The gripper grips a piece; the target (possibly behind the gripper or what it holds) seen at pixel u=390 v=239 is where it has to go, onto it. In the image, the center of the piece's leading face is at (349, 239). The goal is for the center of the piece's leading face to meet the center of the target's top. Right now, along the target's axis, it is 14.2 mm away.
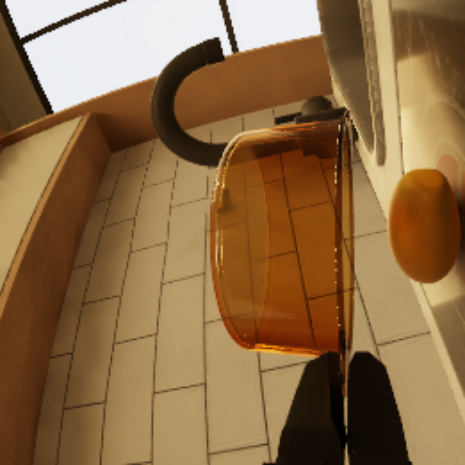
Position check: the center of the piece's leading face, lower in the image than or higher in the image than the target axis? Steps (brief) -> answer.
Leading end at (349, 239), target at (390, 239)
Gap along the axis ≈ 14.2 mm
Pushed straight on, it lands at (389, 230)
Its miss has a component of 9.0 px toward the top of the picture
Scale that way ≈ 2.83 px/mm
Offset = 9.0 / 2.83 = 3.2 mm
So: higher
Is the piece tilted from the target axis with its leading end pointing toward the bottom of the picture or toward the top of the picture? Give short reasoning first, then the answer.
Leading end at (349, 239)
30 mm back along its center line: (265, 240)
If it were straight, that would be at (266, 258)
The difference has a component of 18.0 px toward the top of the picture
At about 2.83 px/mm, that's 18.0 / 2.83 = 6.4 mm
Its back end leans asin(6.4 / 30) = 12° that way, so its leading end points toward the bottom of the picture
So: down
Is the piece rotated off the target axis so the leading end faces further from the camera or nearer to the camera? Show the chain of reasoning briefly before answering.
If it were straight, the piece would be seen about 86° from end-on
It's seen about 93° from end-on
Its back end leans 93 - 86 = 7° further from the camera, so its leading end points nearer to the camera
So: nearer
